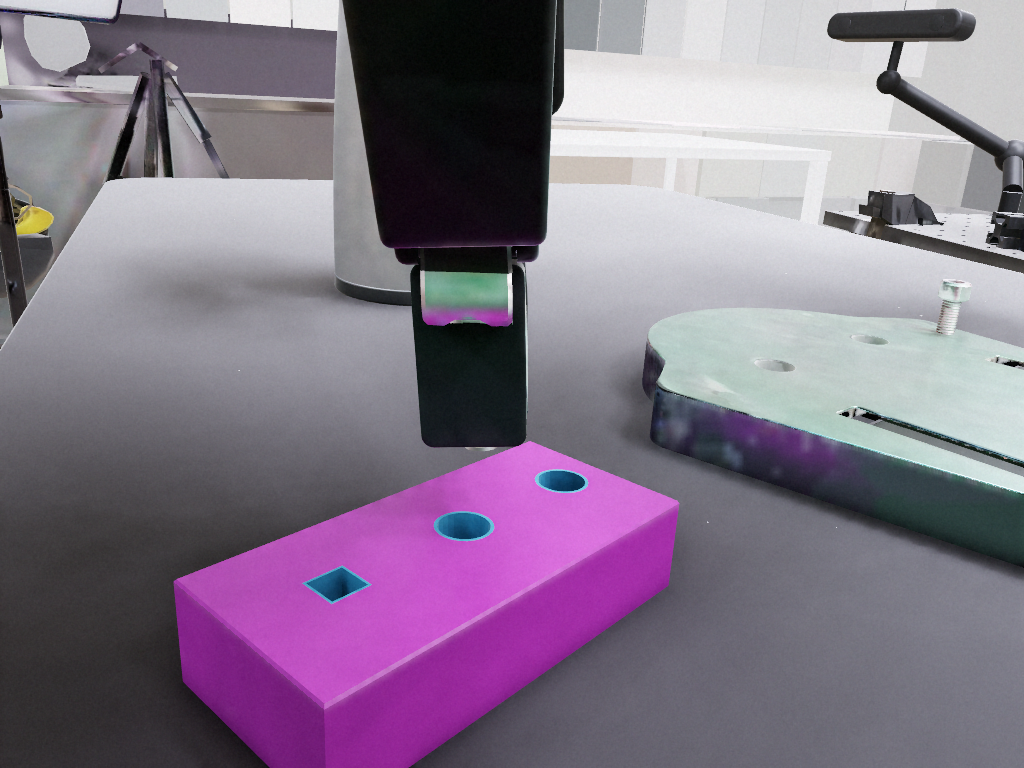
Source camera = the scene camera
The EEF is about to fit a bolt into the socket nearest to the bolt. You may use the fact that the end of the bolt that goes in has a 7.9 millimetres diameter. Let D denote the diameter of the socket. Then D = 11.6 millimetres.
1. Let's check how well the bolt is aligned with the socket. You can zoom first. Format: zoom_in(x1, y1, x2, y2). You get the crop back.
zoom_in(390, 400, 570, 580)
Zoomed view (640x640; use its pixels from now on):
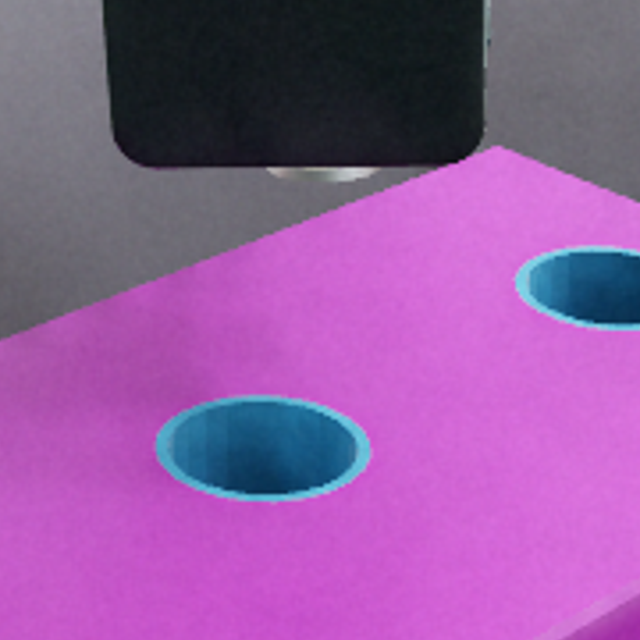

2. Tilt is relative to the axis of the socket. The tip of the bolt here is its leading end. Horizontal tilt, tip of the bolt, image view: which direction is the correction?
Left

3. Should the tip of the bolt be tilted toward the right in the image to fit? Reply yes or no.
no

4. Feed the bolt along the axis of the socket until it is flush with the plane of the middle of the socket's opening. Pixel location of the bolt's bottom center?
(315, 398)

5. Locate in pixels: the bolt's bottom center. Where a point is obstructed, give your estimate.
(326, 156)

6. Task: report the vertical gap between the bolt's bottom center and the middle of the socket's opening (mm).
16.7 mm

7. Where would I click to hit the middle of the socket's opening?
(263, 446)

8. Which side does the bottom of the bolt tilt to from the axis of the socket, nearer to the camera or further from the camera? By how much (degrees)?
0°

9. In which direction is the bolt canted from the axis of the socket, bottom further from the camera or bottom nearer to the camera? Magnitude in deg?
0°

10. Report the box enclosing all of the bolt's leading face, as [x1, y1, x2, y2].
[262, 131, 390, 182]

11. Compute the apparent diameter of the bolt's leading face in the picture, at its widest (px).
128 px

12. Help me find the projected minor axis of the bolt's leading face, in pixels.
51 px

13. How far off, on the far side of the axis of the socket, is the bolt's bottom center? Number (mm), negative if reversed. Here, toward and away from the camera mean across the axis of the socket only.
6.5
